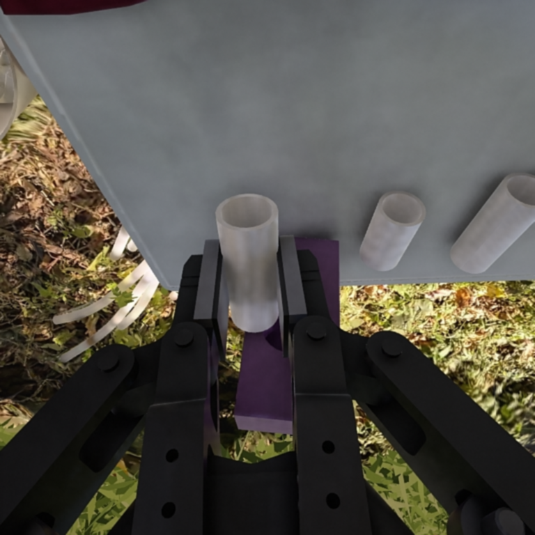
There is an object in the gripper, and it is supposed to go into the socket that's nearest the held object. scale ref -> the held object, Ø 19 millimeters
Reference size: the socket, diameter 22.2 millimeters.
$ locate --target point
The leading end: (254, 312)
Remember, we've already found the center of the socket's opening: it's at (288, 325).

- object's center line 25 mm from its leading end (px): (251, 268)
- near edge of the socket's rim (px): (287, 352)
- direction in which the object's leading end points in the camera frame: [0.03, 0.71, 0.71]
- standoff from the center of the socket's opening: 5.3 mm
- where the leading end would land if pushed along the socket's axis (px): (255, 318)
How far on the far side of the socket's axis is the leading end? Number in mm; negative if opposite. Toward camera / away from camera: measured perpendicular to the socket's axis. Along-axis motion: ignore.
2.4
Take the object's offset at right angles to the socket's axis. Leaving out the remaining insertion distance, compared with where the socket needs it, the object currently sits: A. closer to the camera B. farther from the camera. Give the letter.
B
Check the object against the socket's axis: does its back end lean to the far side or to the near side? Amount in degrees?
far side, 13°
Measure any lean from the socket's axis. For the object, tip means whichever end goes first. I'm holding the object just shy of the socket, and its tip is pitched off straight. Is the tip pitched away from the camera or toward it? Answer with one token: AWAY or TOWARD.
TOWARD
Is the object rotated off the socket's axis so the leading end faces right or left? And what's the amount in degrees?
right, 3°
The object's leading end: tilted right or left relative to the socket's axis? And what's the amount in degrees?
right, 3°
